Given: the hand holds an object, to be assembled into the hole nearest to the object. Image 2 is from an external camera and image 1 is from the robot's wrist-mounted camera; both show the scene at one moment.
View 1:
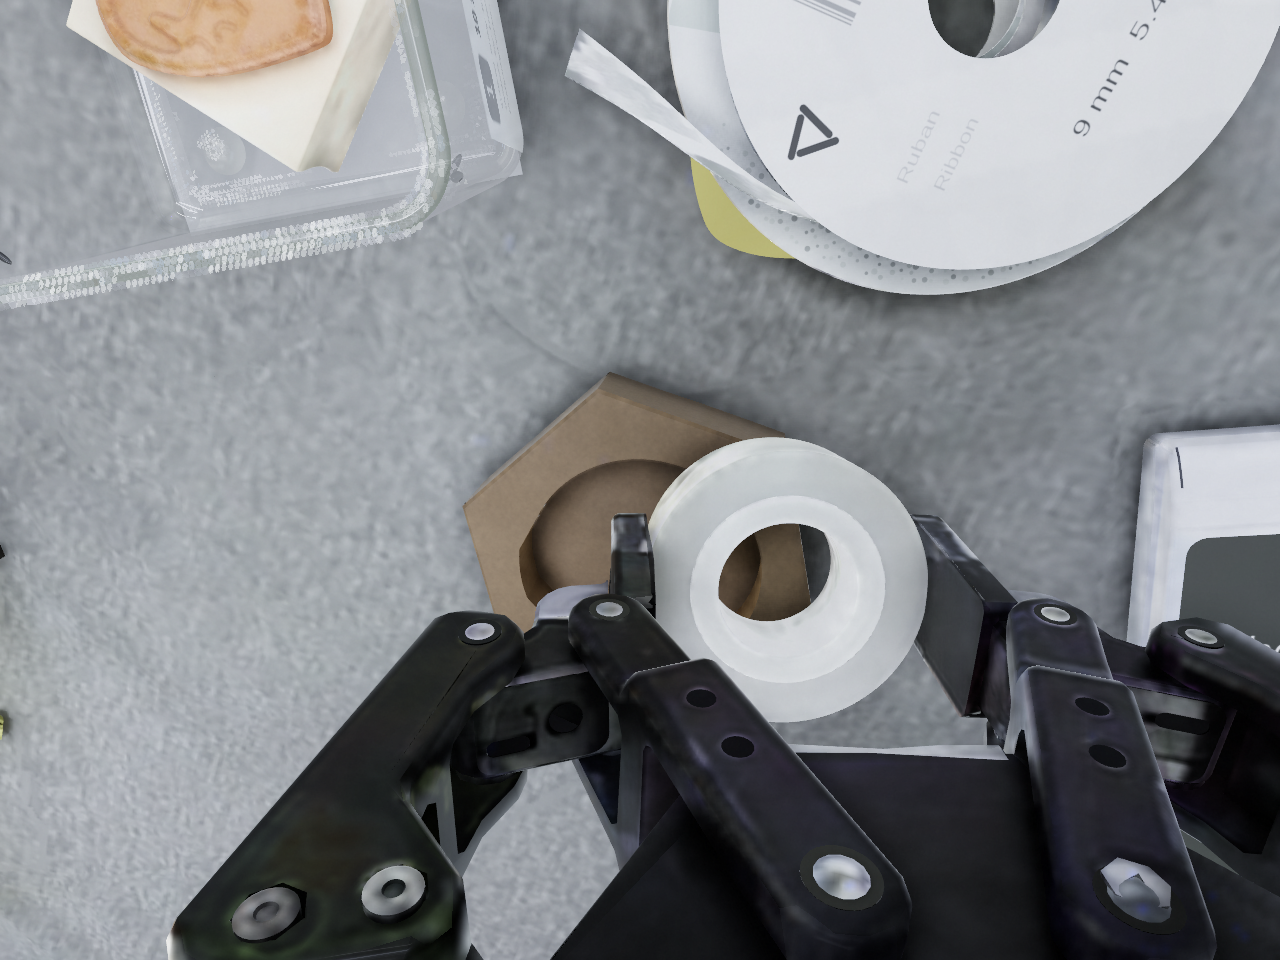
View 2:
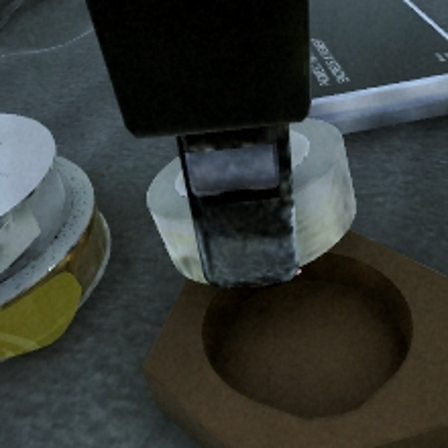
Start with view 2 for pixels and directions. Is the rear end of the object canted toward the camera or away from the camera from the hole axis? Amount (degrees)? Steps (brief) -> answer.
If it were straight, the object would be seen about 52° from end-on
It's seen about 61° from end-on
Its rear end leans 61 - 52 = 9° away from the camera, so its leading end points toward the camera
=> Away, 9 degrees
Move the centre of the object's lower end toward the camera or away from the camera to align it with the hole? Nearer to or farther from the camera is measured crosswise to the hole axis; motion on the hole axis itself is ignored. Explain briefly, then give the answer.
View 2: leading end at [261, 228], hole at [305, 323]
View 1: leading end at [763, 562], hole at [638, 569]
Let g be the gap along the axis, d the offset away from view 2's camera, and s the offset to the right in view 2
s ≈ -9.2 mm
In view 2 it looks 27.3 mm out along the axis: 0.66 g + 0.75 d + 0.04 s = 27.3
In view 1 it looks 24.9 mm across the axis (right is positive): 0.97 d + 0.23 s = 24.9
Solving: g = 10.3 mm, d = 27.9 mm
=> Toward
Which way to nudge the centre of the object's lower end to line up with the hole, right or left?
Right
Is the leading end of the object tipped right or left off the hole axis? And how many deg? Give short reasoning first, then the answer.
Leading end at [261, 228]
10 mm back along its center line: [251, 196]
If it were straight, that would be at [257, 198]
The difference has a component of 6.6 px left
At about 3.74 px/mm, that's 6.6 / 3.74 = 1.8 mm
Its rear end leans asin(1.8 / 10) = 10° that way, so its leading end points right
=> Right, 10 degrees
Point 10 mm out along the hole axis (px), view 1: [632, 590]
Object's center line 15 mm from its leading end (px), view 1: [777, 583]
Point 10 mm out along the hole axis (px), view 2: [303, 296]
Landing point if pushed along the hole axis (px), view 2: [264, 256]
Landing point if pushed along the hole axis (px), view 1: [762, 541]
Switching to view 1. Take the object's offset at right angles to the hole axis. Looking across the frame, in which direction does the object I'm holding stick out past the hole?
To the right.
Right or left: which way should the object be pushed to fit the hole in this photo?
It should be pushed to the left.
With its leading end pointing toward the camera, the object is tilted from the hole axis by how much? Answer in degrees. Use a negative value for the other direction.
-11
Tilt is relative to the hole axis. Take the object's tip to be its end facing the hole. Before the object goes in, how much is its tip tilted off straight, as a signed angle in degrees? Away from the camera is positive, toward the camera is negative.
+11°
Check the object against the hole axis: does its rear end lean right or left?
Right
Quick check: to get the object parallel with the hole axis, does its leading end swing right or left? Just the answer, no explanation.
Right
